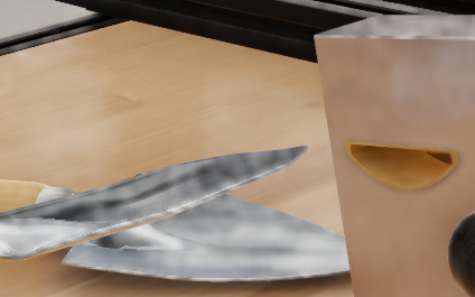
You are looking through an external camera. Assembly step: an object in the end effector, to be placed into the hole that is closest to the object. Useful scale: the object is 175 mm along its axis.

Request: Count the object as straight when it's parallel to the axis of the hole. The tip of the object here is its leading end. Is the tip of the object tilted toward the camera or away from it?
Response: toward
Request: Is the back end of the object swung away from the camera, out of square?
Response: Yes
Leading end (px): (306, 147)
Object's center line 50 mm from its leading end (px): (90, 224)
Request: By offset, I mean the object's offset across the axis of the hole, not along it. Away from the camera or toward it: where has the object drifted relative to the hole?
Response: Away from it
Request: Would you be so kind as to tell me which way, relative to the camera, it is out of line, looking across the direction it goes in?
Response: Away from the camera
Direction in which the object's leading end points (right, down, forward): [0.81, -0.28, 0.52]
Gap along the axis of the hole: 17.9 mm
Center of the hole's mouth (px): (401, 167)
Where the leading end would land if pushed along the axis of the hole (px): (368, 125)
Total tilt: 8 deg
